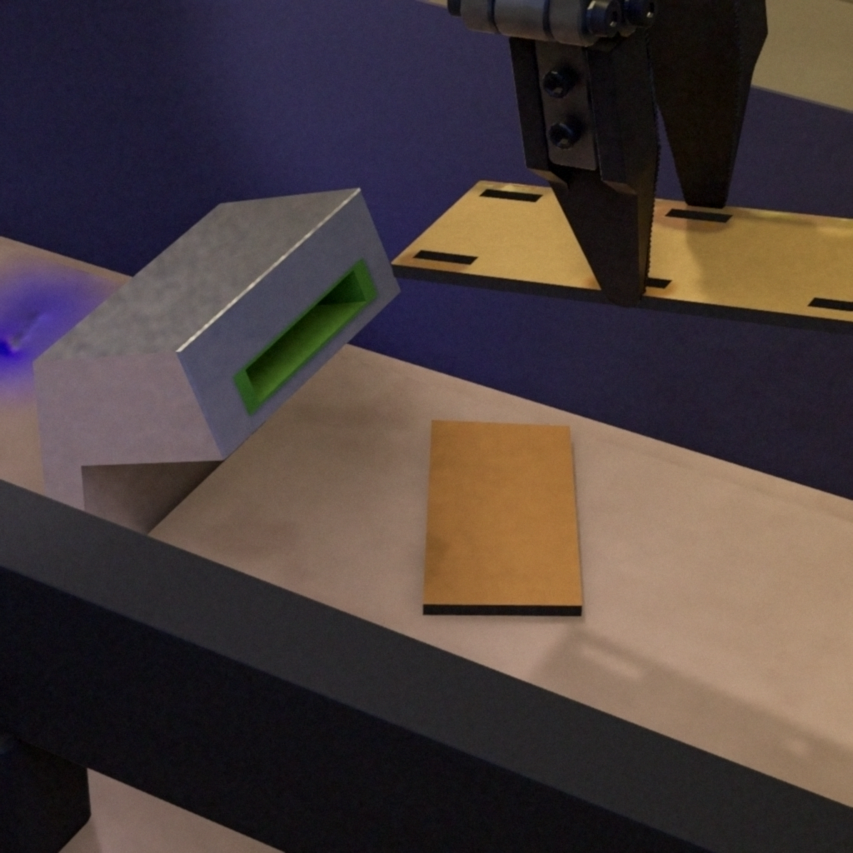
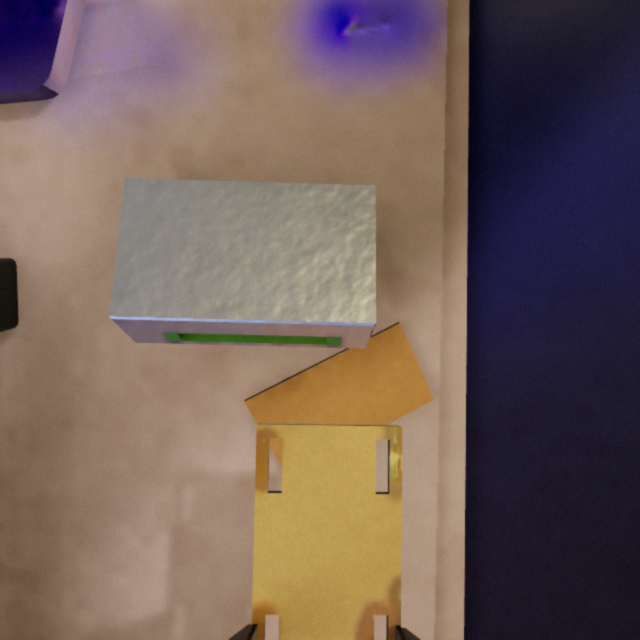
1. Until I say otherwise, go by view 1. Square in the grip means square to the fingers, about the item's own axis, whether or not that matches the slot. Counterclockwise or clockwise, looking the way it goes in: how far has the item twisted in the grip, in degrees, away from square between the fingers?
clockwise, 2 degrees
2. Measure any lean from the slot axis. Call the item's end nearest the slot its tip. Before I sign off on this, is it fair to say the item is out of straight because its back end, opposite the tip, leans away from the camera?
Yes
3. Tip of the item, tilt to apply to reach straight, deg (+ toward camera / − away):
-6°
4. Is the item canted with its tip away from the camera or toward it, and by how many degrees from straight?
Tip toward the camera, 6°
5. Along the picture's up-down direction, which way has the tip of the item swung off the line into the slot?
Upward
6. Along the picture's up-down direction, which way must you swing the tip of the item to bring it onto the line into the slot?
Downward
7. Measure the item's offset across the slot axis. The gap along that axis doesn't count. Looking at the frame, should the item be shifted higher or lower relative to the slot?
Lower
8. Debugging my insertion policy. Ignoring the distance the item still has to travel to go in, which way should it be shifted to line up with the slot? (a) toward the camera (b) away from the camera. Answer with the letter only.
a
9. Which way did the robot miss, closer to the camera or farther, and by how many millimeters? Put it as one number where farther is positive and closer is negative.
+13.9 mm
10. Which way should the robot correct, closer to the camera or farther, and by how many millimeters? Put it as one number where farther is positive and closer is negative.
-13.9 mm
